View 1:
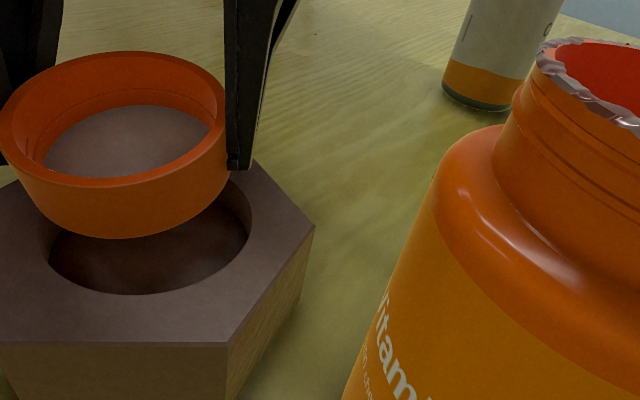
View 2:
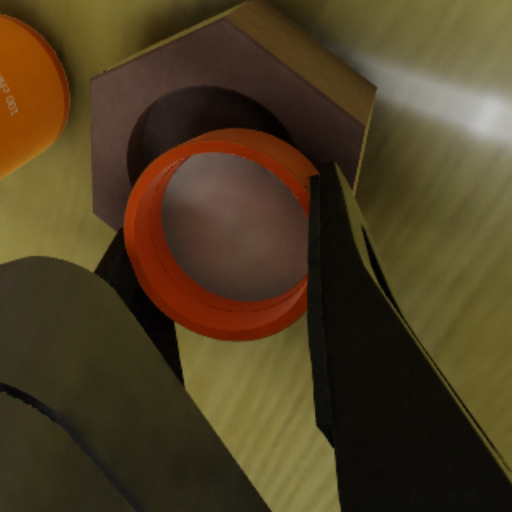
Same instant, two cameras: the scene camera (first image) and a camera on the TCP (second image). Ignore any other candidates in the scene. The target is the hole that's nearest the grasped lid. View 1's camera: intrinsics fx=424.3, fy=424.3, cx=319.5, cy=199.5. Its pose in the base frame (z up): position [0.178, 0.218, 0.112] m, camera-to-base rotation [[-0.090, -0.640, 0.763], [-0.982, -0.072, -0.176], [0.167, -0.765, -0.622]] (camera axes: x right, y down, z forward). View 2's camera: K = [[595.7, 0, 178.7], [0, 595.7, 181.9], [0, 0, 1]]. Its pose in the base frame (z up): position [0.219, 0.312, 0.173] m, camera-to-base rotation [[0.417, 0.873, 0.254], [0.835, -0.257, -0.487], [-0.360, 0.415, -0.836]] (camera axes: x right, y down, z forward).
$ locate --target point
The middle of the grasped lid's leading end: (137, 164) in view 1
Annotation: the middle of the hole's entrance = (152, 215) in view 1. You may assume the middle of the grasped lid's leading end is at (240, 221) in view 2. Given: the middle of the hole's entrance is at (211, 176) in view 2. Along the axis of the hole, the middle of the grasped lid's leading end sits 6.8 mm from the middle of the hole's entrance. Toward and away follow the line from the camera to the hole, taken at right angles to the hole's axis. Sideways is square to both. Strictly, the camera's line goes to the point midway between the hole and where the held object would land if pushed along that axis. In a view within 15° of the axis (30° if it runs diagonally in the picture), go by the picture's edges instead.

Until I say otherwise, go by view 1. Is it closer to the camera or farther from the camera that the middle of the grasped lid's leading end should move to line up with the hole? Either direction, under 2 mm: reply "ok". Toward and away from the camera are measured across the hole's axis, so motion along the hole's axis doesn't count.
closer
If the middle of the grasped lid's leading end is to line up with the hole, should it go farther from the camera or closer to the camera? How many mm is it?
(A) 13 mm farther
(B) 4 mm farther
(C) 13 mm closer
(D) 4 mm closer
C
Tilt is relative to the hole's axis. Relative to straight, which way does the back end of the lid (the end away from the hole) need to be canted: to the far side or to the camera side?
Far side
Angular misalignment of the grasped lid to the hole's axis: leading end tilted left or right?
right
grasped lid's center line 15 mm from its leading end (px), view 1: (123, 120)
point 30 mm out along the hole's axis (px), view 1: (141, 110)
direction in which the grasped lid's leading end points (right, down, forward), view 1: [-0.11, 0.64, 0.76]
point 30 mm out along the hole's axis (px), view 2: (170, 229)
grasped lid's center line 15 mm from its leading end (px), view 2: (223, 239)
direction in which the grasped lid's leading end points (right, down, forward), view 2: [0.37, -0.24, 0.90]
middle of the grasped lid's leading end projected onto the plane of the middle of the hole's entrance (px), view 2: (247, 209)
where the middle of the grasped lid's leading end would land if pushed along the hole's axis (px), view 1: (139, 184)
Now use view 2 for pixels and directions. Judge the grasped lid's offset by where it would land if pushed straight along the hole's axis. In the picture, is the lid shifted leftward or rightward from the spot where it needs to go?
It's shifted rightward.
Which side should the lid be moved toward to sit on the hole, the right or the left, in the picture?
left
